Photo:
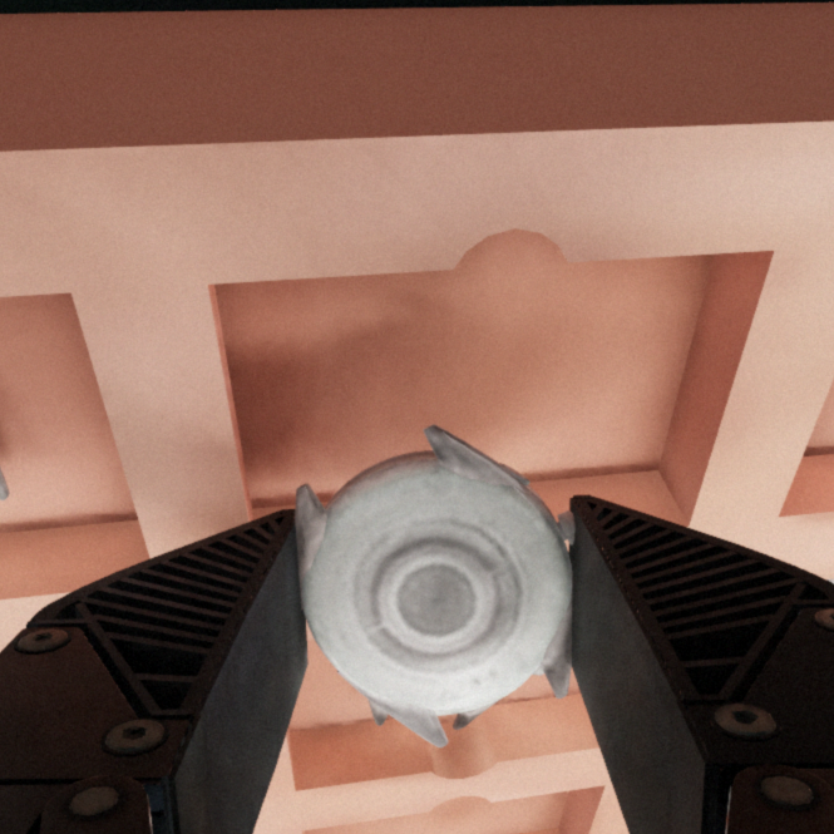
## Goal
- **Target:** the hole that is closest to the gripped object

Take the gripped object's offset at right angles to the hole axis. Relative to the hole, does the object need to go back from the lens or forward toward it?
Forward toward the lens, 11 mm.
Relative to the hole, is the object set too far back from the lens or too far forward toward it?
Too far back from the lens, 11 mm.
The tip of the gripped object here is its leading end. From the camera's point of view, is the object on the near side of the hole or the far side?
The far side.
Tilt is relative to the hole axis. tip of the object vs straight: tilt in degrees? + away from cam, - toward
+29°
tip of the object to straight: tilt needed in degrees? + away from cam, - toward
-29°
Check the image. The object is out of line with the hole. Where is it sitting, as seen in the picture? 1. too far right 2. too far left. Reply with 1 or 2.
2
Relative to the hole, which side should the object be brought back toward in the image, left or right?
Right
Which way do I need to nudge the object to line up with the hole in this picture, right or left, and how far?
Right, 16 mm
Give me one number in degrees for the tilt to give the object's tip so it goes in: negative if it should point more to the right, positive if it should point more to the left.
+4°
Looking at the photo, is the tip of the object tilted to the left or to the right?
To the right.
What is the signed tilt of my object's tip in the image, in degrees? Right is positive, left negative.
4°
